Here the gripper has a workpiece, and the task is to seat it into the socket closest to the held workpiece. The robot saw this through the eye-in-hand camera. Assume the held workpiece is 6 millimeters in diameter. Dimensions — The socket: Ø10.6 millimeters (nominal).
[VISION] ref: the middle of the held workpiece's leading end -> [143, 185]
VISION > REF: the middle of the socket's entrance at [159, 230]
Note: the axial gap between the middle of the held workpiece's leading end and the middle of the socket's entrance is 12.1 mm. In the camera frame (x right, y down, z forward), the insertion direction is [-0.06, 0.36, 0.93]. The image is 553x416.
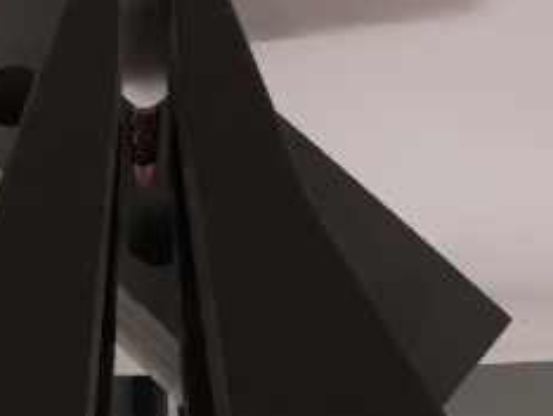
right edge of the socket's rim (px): [197, 232]
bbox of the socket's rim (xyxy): [123, 196, 196, 265]
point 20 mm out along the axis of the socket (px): [164, 176]
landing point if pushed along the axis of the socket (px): [142, 216]
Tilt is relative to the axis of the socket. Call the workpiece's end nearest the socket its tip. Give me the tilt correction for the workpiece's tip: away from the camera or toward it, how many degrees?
Away from the camera, 7°
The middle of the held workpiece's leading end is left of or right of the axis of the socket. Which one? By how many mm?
left, 3 mm
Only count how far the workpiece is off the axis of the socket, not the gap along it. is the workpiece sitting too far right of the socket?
no
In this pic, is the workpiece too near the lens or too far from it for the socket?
Too far
